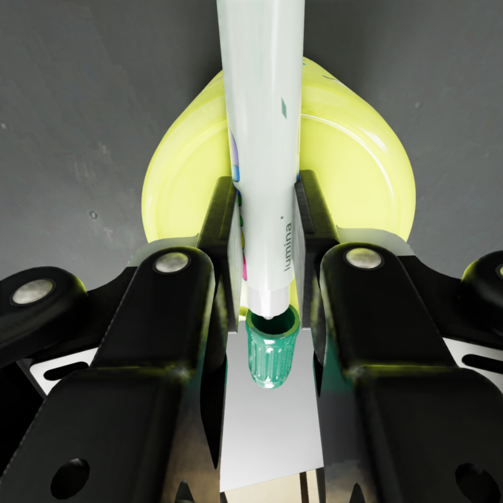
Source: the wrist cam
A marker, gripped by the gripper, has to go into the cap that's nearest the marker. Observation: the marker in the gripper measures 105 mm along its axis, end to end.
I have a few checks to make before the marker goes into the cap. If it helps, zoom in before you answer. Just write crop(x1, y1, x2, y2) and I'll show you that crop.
crop(170, 180, 380, 390)
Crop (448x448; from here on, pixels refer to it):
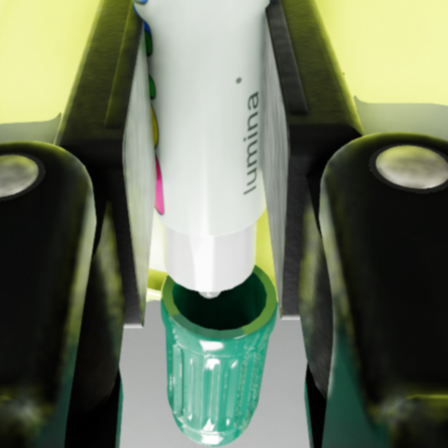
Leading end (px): [210, 294]
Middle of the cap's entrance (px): [219, 293]
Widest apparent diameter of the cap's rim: 94 px
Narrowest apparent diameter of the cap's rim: 69 px
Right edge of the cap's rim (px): [267, 296]
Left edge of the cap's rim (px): [172, 289]
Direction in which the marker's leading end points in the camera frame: [0.05, 0.82, 0.57]
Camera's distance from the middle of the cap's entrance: 11.2 cm
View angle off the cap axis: 44°
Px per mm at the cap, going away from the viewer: 4.7
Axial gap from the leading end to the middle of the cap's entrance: 1.5 mm
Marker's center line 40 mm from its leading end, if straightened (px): [222, 64]
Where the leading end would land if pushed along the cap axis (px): [209, 300]
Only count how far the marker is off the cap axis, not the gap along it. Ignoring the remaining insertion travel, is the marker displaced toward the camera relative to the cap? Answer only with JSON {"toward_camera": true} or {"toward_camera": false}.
{"toward_camera": true}
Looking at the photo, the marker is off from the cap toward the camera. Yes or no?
Yes
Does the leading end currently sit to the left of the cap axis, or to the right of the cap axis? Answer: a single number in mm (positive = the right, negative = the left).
-1.4
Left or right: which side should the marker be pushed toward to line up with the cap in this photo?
right
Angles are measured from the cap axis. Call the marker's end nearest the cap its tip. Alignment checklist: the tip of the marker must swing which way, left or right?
left
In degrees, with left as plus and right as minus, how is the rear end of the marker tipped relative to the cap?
+3°
